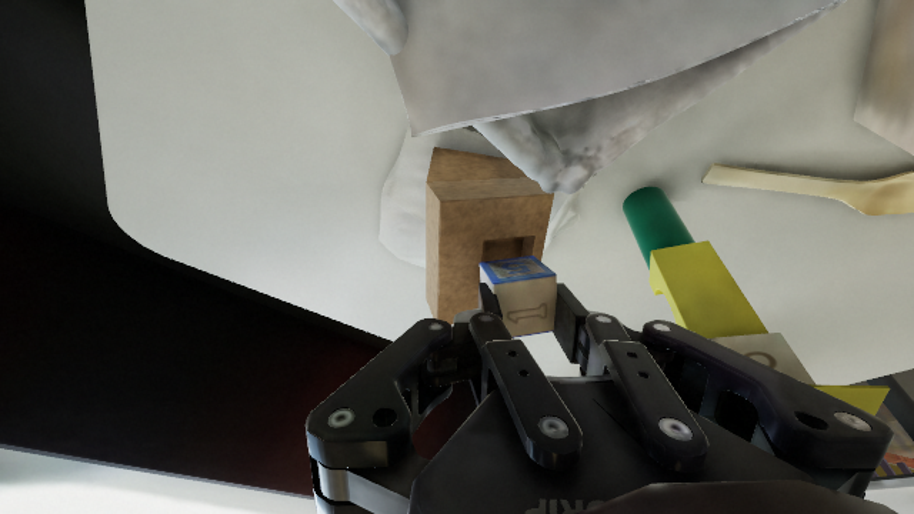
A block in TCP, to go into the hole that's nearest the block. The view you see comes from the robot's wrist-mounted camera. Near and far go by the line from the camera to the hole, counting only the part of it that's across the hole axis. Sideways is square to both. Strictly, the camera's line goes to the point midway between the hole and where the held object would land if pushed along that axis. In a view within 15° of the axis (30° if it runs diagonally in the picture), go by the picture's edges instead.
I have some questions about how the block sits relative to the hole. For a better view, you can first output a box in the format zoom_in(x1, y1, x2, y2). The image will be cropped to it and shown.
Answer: zoom_in(420, 160, 590, 330)
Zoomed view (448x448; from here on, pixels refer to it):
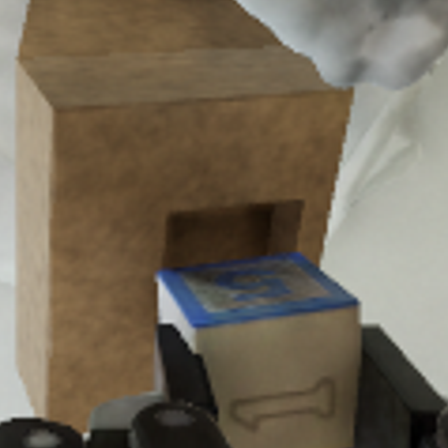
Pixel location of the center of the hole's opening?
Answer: (229, 270)
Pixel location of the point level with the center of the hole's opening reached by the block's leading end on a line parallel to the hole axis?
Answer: (207, 296)
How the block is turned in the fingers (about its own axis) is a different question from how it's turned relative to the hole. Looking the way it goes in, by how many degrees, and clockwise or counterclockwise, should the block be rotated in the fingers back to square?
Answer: It should be rotated 6° clockwise back to square.
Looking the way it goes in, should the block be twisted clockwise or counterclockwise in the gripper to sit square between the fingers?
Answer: It should be twisted clockwise in the gripper.
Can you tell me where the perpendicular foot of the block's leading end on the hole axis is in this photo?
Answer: (254, 301)
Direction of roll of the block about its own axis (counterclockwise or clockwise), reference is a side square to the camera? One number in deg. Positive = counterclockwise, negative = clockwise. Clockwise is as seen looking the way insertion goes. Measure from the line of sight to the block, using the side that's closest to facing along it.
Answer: -32
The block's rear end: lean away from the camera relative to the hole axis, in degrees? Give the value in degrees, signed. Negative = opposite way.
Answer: -16
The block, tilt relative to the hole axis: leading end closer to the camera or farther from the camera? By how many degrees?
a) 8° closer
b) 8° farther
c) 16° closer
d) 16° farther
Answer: d
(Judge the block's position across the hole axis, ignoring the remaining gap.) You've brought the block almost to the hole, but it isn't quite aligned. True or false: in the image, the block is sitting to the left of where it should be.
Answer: True
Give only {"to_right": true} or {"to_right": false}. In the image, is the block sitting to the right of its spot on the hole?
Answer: {"to_right": false}
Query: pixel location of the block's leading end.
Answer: (231, 328)
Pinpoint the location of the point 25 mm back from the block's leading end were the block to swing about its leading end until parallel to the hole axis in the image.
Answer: (288, 403)
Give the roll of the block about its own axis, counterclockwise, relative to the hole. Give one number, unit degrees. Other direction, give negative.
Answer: 5
